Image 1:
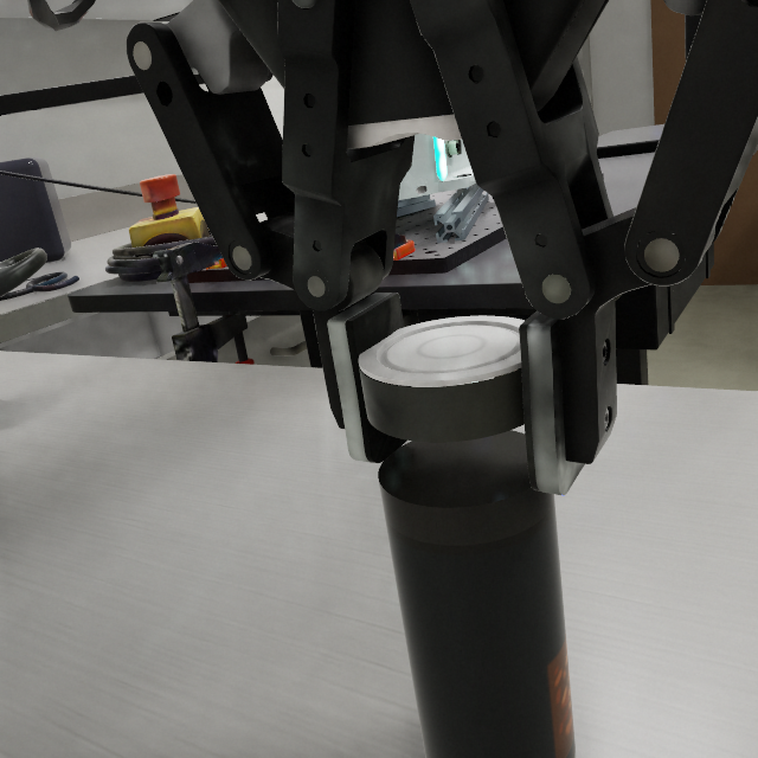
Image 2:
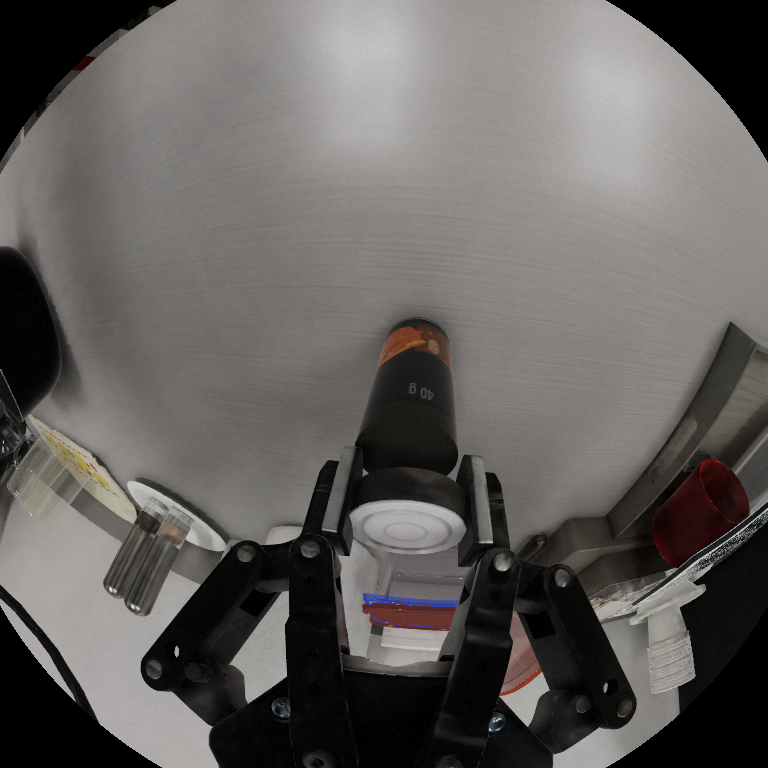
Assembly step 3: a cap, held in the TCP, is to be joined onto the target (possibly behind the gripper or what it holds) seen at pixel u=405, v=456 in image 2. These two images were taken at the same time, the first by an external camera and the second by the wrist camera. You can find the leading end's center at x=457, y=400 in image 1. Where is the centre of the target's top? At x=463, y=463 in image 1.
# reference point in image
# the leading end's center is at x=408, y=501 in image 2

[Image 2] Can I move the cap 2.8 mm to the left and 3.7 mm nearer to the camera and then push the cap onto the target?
Yes. It's already straight, so go ahead.
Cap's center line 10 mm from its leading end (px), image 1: x=452, y=358
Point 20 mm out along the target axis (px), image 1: x=452, y=383
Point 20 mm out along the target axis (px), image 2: x=400, y=500
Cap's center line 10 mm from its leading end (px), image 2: x=406, y=525
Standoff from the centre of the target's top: 17.7 mm
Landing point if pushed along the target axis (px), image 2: x=412, y=463
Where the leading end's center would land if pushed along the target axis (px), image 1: x=467, y=471
